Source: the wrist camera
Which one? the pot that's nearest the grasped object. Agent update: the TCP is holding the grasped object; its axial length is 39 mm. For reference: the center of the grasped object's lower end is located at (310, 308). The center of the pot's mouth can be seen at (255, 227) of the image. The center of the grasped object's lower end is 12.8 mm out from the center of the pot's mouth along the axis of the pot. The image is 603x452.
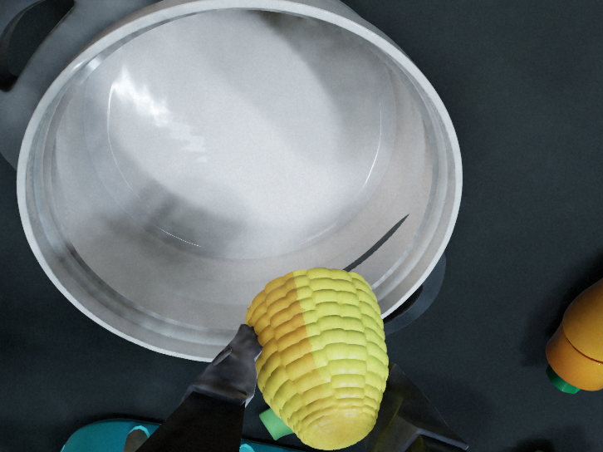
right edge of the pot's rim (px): (455, 199)
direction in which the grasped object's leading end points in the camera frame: [-0.19, -0.68, 0.71]
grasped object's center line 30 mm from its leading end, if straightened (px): (327, 400)
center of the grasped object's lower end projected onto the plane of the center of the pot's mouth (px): (304, 278)
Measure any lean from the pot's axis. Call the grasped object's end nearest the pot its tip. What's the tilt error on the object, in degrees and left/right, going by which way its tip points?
2° left
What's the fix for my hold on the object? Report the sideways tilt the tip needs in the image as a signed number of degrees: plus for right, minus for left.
2°
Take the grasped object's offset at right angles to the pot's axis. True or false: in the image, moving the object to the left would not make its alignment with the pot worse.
True
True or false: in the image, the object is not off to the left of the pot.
True
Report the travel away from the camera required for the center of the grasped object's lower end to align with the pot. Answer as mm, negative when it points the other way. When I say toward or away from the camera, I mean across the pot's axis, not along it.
-21
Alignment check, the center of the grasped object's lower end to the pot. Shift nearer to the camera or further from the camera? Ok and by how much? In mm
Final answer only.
nearer, 21 mm
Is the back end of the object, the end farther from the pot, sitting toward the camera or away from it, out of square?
Away from it
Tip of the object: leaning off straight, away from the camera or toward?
Toward
